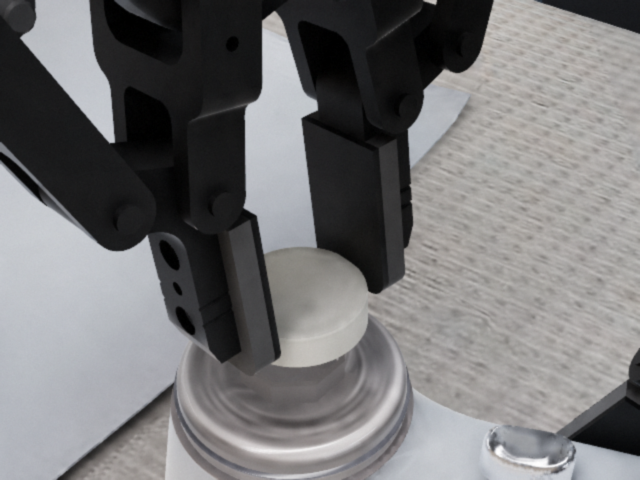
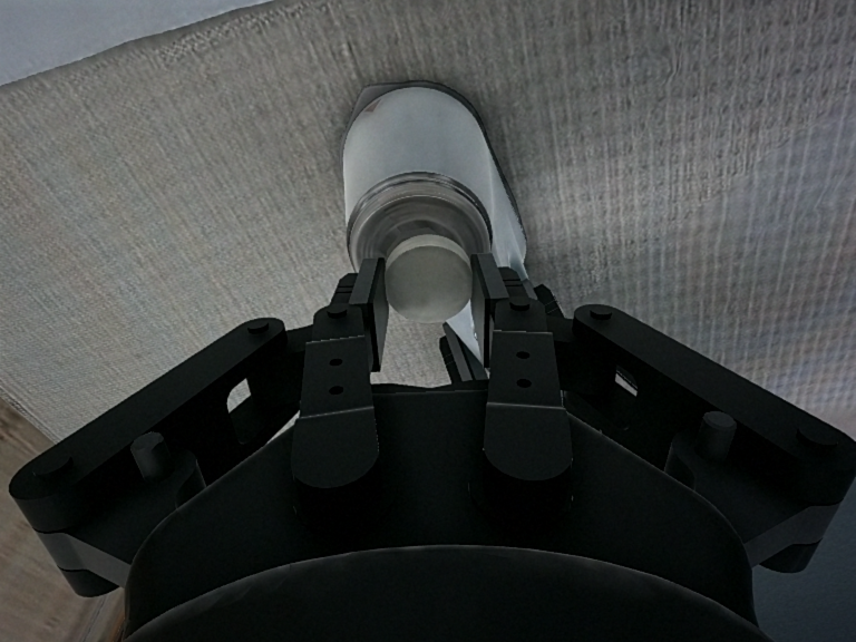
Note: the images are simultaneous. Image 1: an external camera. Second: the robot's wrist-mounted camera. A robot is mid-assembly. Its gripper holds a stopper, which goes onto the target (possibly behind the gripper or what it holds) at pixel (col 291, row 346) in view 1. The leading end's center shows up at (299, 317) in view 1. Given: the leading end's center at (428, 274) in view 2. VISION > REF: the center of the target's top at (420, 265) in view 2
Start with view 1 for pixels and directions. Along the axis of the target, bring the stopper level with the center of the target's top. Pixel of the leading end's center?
(299, 340)

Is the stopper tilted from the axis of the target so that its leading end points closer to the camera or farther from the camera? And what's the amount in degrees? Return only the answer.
closer, 2.4°

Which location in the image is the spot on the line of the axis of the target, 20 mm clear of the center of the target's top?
(290, 281)

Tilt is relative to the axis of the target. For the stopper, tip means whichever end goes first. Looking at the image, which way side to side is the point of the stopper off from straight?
Right

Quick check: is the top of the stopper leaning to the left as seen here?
Yes.

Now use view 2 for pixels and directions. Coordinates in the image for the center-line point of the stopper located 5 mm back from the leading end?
(428, 282)

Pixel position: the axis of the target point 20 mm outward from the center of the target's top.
(421, 297)

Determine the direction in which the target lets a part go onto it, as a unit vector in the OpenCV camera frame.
[-0.03, -0.61, 0.79]

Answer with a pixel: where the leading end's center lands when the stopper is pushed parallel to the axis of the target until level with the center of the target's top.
(427, 264)

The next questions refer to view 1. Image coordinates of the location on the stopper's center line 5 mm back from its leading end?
(298, 300)

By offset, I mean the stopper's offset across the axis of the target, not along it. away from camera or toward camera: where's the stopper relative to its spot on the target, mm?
away from camera, 2.0 mm

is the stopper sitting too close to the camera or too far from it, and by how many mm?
too far from the camera, 2.0 mm

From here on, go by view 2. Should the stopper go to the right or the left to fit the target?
It should go to the left.
